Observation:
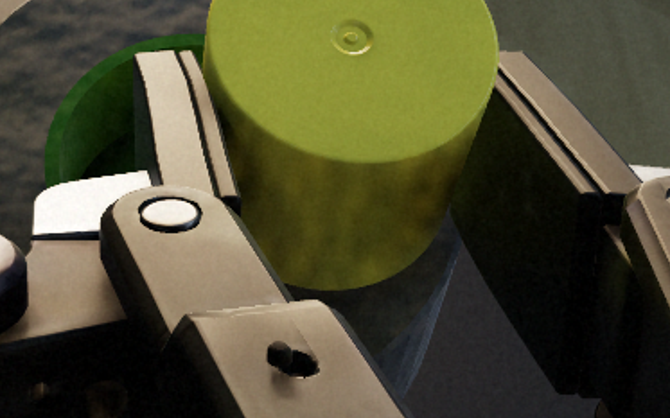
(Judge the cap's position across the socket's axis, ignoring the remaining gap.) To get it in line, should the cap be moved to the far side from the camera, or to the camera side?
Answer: To the far side from the camera, 3.5 mm.
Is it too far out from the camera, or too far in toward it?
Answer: Too far in toward the camera, 3.5 mm.
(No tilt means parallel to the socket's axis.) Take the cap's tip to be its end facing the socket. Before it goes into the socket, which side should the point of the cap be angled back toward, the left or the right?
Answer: It should be angled back toward the right.
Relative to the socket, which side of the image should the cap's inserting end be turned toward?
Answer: Right
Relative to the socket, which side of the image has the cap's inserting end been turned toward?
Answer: Left
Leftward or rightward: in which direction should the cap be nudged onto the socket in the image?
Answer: Leftward
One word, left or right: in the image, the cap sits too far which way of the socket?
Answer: right
